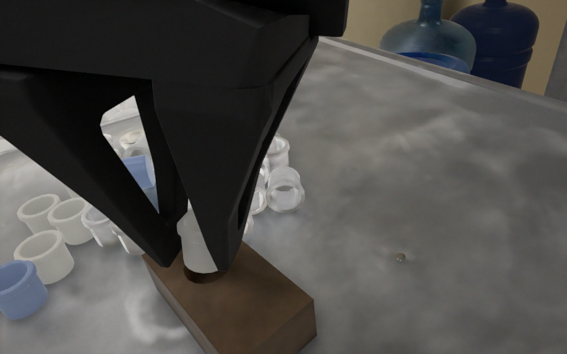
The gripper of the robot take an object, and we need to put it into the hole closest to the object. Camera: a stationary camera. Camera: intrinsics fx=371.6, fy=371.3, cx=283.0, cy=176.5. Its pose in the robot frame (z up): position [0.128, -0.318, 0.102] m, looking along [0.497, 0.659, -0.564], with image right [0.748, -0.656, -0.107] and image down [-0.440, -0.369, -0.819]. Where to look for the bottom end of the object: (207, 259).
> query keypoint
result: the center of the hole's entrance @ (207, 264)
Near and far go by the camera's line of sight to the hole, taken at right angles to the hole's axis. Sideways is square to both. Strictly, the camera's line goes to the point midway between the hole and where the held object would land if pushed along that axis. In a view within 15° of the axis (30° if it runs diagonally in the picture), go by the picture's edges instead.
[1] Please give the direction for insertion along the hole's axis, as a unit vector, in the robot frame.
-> [0.00, 0.00, -1.00]

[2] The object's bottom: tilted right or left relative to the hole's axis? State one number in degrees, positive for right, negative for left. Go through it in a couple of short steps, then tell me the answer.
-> Bottom at (207, 259)
10 mm back along its center line: (206, 236)
If it were straight, that would be at (200, 239)
The difference has a component of 6.2 px right
At about 2.9 px/mm, that's 6.2 / 2.9 = 2.1 mm
Its top leans asin(2.1 / 10) = 12° that way, so its bottom points left
Answer: -12

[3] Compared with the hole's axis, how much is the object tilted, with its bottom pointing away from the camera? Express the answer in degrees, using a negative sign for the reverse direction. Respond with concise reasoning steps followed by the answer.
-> Bottom at (207, 259)
10 mm back along its center line: (206, 236)
If it were straight, that would be at (200, 239)
The difference has a component of 1.7 px away from the camera
At about 1.84 px/mm, that's 1.7 / 1.84 = 0.9 mm
Its top leans asin(0.9 / 10) = 5° that way, so its bottom points towards the camera
Answer: -5
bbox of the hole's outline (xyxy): [183, 246, 231, 283]
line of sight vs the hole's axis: 45°
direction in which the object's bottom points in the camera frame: [-0.06, 0.91, 0.42]
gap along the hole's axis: 2.7 mm
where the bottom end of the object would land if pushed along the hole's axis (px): (208, 264)
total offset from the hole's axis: 0.4 mm
